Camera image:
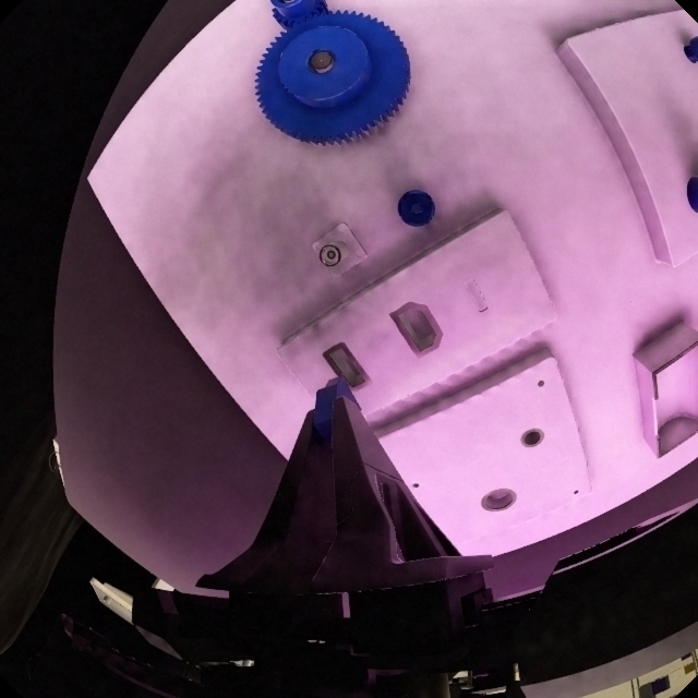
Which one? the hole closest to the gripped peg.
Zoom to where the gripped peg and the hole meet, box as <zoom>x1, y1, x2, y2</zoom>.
<zoom>250, 330, 380, 460</zoom>
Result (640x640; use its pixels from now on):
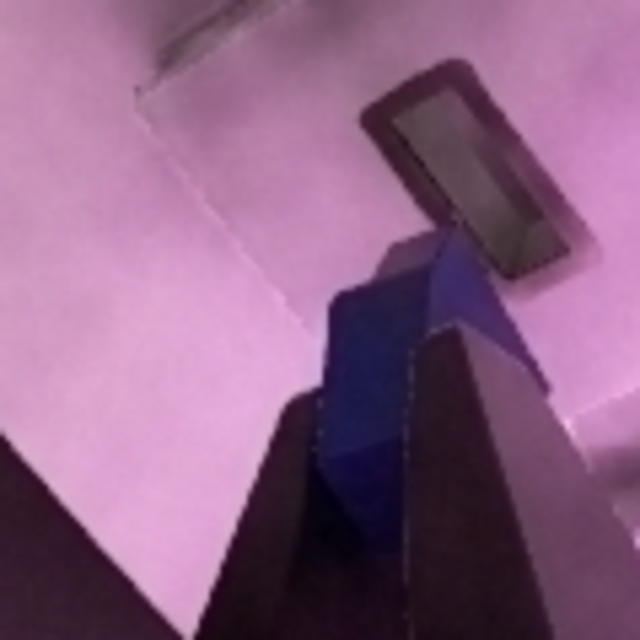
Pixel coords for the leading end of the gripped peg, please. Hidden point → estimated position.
[472, 318]
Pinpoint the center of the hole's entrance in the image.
[480, 187]
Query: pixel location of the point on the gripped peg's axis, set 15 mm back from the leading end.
[432, 415]
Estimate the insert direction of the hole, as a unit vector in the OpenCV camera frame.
[0.20, -0.41, 0.89]
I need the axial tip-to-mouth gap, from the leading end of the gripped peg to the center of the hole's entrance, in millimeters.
10.6
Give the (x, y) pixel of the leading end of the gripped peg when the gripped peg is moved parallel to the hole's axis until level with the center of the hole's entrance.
[495, 257]
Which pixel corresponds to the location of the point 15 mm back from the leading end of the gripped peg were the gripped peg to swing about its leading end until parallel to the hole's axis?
[433, 417]
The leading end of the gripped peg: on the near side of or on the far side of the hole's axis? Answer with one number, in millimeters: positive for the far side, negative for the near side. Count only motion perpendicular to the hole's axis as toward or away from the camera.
6.3
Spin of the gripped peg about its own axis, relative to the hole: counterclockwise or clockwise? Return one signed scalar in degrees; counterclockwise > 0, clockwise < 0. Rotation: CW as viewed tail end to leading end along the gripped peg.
-7
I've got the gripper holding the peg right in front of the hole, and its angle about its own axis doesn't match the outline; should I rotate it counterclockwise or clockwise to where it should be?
Rotate it 7° counterclockwise.
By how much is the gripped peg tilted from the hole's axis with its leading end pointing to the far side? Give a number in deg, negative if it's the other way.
0
